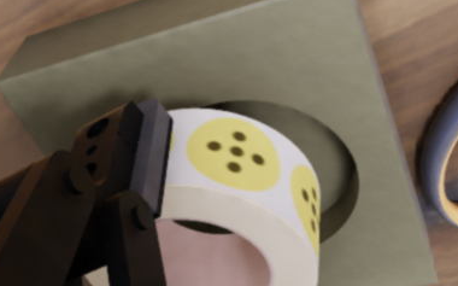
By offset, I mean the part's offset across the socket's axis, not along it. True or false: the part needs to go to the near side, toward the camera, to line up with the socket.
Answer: False
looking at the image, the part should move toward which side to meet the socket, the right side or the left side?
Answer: the right side
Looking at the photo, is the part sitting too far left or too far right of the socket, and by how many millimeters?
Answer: Too far left, 12.1 mm
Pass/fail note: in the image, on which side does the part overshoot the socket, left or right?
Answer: Left
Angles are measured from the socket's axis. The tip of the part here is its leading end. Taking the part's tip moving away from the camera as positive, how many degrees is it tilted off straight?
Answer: -4°
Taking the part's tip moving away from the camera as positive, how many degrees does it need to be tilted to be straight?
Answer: 4°
